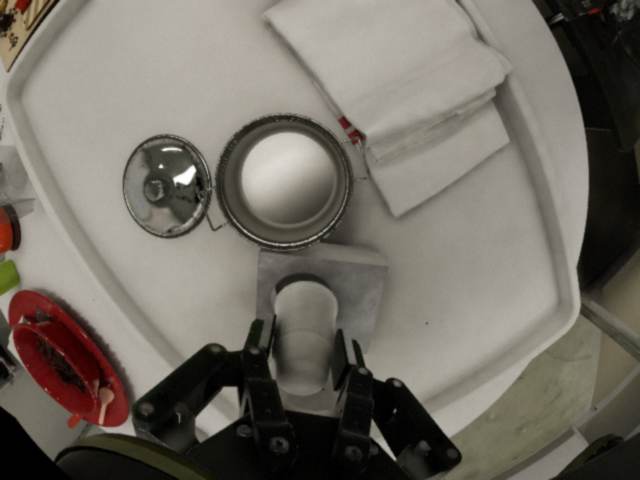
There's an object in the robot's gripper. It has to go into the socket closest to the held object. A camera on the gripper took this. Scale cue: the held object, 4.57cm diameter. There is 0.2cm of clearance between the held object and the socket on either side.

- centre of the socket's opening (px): (302, 301)
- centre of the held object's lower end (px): (306, 307)
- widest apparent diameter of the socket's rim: 63 px
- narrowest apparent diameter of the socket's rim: 55 px
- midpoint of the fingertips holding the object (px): (304, 332)
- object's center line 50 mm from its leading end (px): (303, 356)
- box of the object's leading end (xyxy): [274, 280, 337, 331]
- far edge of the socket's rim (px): (300, 327)
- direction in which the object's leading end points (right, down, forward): [-0.01, -0.38, 0.92]
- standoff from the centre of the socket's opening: 16 mm
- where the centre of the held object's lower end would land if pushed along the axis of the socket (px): (306, 296)
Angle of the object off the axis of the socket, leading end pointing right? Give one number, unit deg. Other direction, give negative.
0
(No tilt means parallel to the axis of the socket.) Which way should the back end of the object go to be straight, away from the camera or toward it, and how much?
Toward the camera, 5 degrees.
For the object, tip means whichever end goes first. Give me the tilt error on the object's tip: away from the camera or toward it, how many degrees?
Toward the camera, 5°
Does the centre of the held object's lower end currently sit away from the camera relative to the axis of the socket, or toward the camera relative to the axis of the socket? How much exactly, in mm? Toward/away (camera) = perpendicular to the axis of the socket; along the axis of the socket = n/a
toward, 5 mm
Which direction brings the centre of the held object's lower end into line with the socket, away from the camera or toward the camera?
away
